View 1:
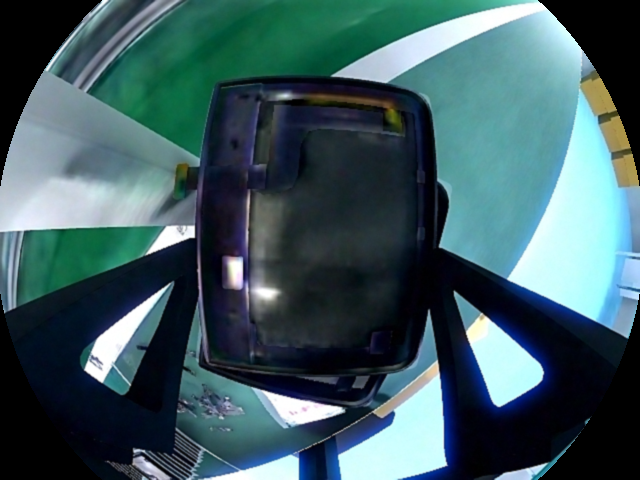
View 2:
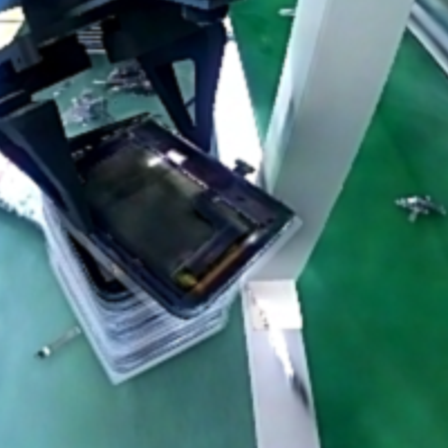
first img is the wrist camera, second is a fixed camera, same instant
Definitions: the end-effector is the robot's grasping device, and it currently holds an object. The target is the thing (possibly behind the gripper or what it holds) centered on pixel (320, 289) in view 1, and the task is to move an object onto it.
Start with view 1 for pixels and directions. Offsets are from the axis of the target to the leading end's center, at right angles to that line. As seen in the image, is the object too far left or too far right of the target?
Too far left
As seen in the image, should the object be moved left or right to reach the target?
Right
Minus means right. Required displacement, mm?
-1.7 mm
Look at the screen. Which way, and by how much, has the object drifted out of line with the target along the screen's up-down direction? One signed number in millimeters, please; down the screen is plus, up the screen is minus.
-25.2 mm
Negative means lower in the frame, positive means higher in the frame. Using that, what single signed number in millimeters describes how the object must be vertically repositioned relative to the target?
-25.2 mm
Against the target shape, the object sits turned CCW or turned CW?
CCW
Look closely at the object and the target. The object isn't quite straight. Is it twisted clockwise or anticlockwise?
anticlockwise
